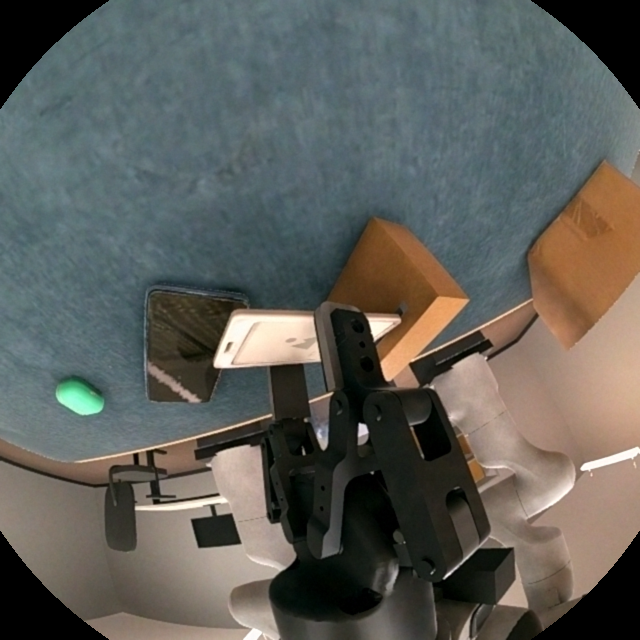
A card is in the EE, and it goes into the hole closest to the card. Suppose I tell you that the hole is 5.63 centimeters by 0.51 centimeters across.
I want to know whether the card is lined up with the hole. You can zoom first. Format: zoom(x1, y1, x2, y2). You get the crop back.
zoom(170, 220, 430, 480)
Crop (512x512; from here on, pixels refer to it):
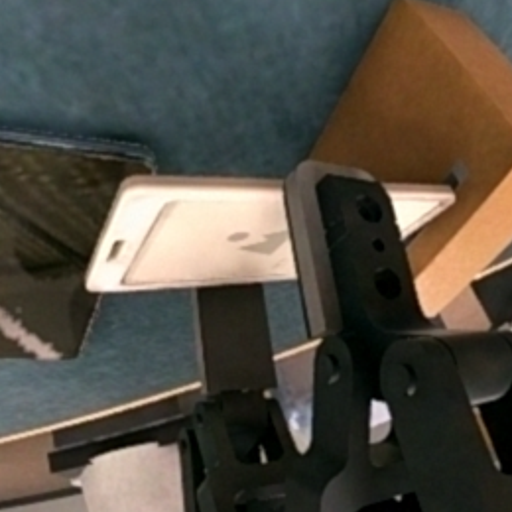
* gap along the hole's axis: 3.1 mm
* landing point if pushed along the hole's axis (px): (406, 233)
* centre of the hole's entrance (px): (408, 235)
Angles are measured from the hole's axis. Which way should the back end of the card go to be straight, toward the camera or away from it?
Away from the camera, by 4°.
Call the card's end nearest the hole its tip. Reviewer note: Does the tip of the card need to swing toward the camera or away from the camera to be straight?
The tip needs to swing 4° toward the camera.
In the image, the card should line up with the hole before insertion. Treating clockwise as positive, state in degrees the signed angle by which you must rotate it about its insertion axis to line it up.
-12°
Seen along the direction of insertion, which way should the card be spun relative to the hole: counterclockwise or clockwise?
It should be spun counterclockwise.
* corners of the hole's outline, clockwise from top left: (451, 170), (460, 183), (371, 288), (366, 277)
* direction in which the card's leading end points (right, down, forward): [0.84, 0.01, 0.54]
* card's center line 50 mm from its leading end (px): (263, 239)
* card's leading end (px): (399, 234)
